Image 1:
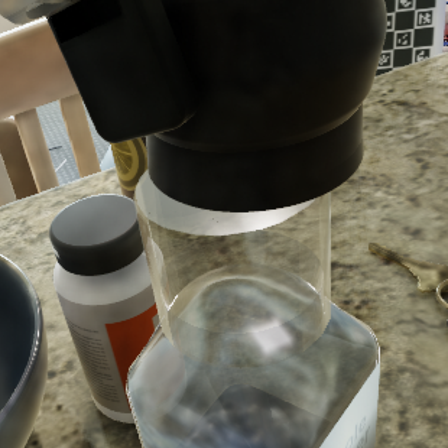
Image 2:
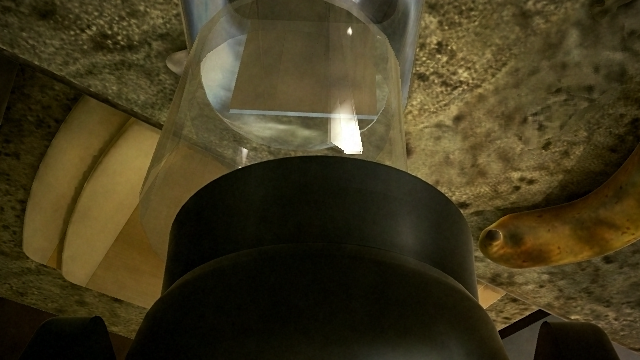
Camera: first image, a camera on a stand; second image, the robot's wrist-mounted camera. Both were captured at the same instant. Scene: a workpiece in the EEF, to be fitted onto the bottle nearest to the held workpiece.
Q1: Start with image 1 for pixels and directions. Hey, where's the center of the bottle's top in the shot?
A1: (227, 178)
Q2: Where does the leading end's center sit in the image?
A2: (251, 154)
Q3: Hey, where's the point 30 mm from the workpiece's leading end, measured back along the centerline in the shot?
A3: (245, 23)
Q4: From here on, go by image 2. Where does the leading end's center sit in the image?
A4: (320, 259)
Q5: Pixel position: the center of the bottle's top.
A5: (274, 239)
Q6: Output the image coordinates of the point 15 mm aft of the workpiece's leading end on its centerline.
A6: (318, 346)
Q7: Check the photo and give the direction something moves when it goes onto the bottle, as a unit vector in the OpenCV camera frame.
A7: [0.05, -0.72, 0.69]
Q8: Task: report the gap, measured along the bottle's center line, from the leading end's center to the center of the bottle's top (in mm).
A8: 2.3 mm
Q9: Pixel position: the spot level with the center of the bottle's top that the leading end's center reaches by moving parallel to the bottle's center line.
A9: (321, 247)
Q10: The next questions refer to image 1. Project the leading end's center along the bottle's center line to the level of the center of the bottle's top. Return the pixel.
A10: (251, 163)
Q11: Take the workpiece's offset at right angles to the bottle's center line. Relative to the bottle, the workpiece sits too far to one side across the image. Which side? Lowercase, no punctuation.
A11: right
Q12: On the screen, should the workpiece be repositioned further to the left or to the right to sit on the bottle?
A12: It should be repositioned further to the left.
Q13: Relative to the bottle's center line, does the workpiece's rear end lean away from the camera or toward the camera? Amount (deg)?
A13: away, 1 degree
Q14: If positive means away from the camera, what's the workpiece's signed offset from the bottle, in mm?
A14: +5.3 mm
